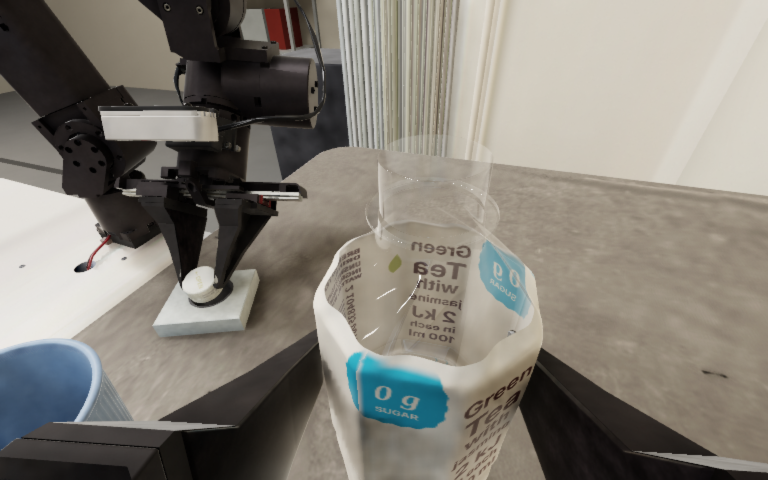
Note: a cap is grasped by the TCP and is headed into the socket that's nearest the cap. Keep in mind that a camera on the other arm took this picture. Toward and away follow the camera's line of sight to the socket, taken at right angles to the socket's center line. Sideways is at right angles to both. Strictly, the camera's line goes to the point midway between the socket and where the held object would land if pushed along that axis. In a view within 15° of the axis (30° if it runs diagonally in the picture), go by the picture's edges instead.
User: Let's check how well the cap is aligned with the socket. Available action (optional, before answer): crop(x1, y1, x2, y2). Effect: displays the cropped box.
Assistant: crop(160, 230, 260, 330)
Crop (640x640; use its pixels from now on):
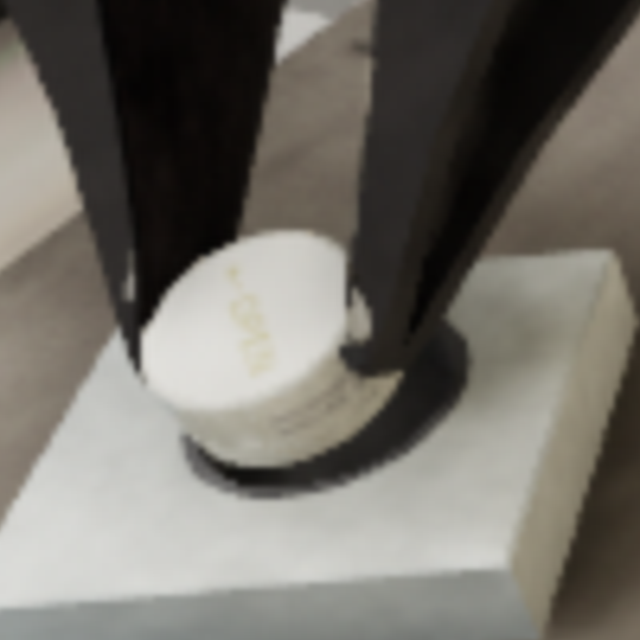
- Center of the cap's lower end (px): (299, 374)
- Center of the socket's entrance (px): (328, 397)
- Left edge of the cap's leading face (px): (194, 431)
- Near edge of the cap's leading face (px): (336, 446)
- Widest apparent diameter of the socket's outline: 273 px
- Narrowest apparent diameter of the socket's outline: 150 px
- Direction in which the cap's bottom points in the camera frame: [0.05, 0.64, 0.77]
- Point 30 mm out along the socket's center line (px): (255, 239)
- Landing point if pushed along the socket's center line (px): (311, 400)
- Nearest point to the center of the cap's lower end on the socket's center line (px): (316, 372)

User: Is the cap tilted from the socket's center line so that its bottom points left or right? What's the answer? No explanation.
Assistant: Right

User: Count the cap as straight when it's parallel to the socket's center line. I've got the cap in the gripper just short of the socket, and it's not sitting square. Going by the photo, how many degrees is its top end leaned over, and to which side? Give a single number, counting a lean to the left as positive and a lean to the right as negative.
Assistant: 9°

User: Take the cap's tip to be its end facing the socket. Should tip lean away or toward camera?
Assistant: toward
